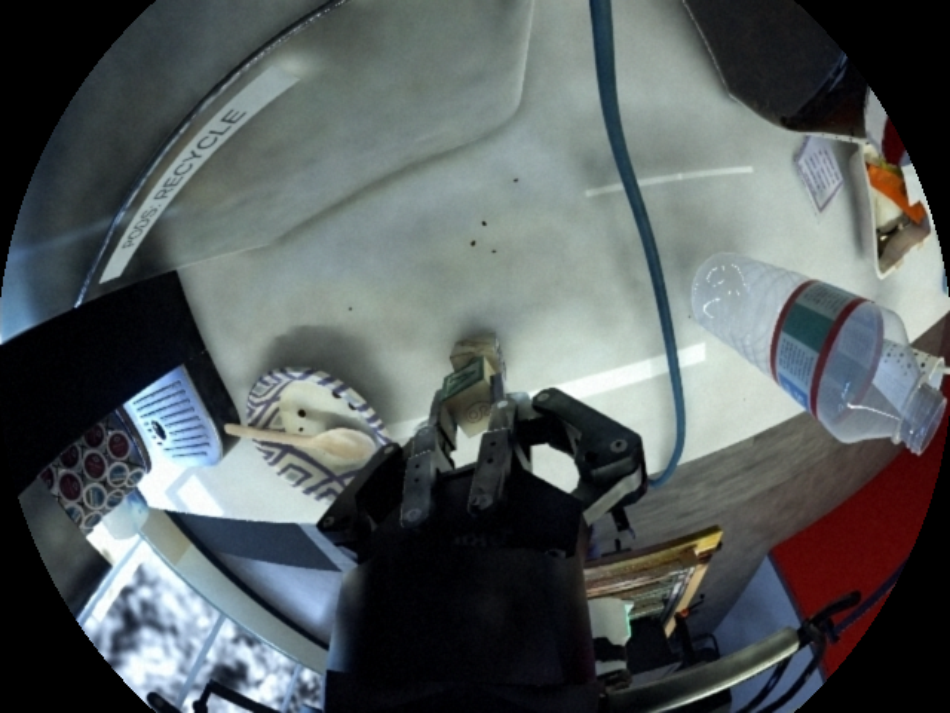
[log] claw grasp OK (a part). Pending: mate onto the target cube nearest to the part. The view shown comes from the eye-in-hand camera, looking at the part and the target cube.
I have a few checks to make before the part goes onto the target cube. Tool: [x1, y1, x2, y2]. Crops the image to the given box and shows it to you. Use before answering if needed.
[400, 320, 550, 470]
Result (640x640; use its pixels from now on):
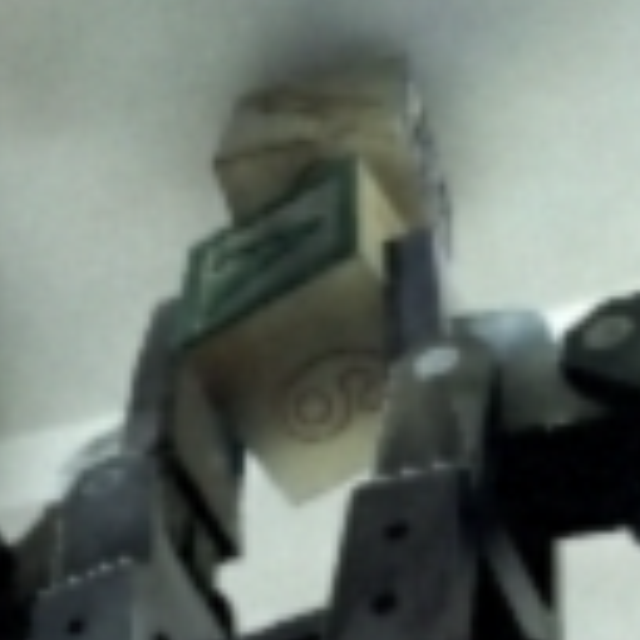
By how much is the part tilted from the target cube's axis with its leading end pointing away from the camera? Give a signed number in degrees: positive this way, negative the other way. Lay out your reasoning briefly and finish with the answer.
Leading end at [324, 277]
20 mm back along its center line: [321, 348]
If it were straight, that would be at [313, 346]
The difference has a component of 0.6 px further from the camera
At about 6.2 px/mm, that's 0.6 / 6.2 = 0.1 mm
Its back end leans asin(0.1 / 20) = 0° that way
So: 0
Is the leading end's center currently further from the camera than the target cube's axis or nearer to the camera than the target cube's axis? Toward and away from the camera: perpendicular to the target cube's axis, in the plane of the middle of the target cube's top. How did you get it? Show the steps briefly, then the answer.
Leading end at [324, 277], target cube at [334, 227]
Gap along the axis ≈ 5.4 mm
Pushed straight on, it lands at [327, 261]
Its miss has a component of 34.0 px further from the camera
Scale that way ≈ 5.84 px/mm
Offset = 34.0 / 5.84 = 5.8 mm
So: Further
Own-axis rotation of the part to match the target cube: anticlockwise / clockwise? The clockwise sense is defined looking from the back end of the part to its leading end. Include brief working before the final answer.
Across its leading end, its midline runs from [243, 321] to [408, 232]
Matched to the target cube, that would run from [231, 300] to [419, 254]
So it's rolled about 16° anticlockwise
So: Clockwise
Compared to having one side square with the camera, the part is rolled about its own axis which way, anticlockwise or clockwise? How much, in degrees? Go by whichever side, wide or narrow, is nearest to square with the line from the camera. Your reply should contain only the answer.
34° anticlockwise
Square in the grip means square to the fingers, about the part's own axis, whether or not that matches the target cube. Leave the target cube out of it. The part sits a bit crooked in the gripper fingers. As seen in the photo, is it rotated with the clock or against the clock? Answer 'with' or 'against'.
against
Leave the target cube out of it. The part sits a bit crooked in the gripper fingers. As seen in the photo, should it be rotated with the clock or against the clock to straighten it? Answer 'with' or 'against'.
with
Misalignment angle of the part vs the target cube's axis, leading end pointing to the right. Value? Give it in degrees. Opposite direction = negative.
-3
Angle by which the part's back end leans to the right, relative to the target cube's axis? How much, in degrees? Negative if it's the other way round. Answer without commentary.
3
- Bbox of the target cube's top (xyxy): [209, 113, 454, 332]
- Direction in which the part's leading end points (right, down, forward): [0.02, -0.41, 0.91]
